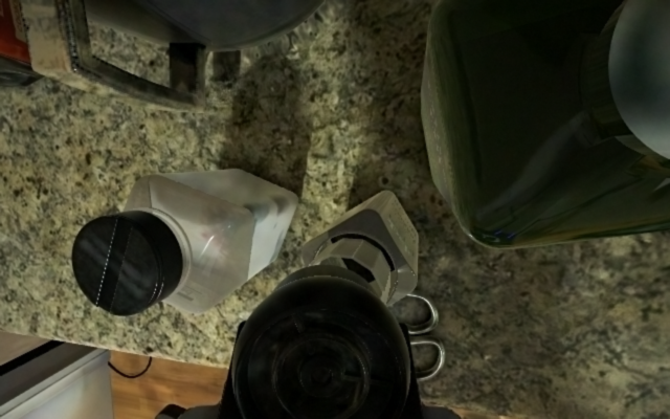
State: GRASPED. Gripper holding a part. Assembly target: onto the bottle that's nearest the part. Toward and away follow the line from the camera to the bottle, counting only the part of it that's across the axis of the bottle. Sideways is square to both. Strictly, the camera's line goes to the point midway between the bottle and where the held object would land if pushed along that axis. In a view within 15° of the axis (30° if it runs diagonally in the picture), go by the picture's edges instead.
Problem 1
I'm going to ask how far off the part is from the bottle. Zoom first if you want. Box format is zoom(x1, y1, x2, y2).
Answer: zoom(230, 190, 430, 390)
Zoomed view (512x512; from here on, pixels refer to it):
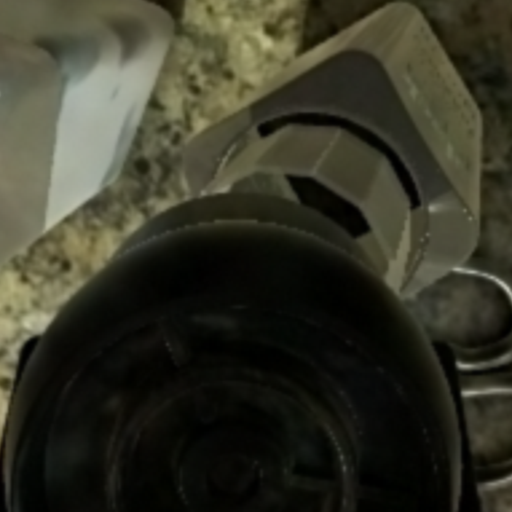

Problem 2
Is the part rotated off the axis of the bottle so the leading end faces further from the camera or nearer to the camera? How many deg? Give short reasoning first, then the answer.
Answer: Leading end at (240, 344)
30 mm back along its center line: (233, 456)
If it were straight, that would be at (174, 461)
The difference has a component of 31.7 px nearer to the camera
At about 7.38 px/mm, that's 31.7 / 7.38 = 4.3 mm
Its tail end leans asin(4.3 / 30) = 8° that way, so its leading end points further from the camera
So: Further, 8 degrees

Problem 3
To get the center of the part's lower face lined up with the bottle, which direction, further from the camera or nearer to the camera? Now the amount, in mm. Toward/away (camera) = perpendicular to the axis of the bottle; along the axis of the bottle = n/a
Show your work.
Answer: Leading end at (240, 344), bottle at (281, 275)
Gap along the axis ≈ 26.6 mm
Pushed straight on, it lands at (279, 275)
Its miss has a component of 0.9 px further from the camera
Scale that way ≈ 5.15 px/mm
Offset = 0.9 / 5.15 = 0.2 mm
So: Nearer, 0.2 mm

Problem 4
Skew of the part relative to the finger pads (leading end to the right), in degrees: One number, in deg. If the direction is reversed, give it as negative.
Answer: 1

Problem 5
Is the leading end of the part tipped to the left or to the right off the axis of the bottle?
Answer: Left

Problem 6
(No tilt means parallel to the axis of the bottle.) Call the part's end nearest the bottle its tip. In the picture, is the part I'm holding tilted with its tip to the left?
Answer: Yes

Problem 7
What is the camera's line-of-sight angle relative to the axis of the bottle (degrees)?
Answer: 26 degrees

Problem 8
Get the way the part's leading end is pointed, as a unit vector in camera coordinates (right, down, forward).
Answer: [0.00, -0.11, 0.99]

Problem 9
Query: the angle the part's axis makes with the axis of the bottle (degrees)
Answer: 14 degrees
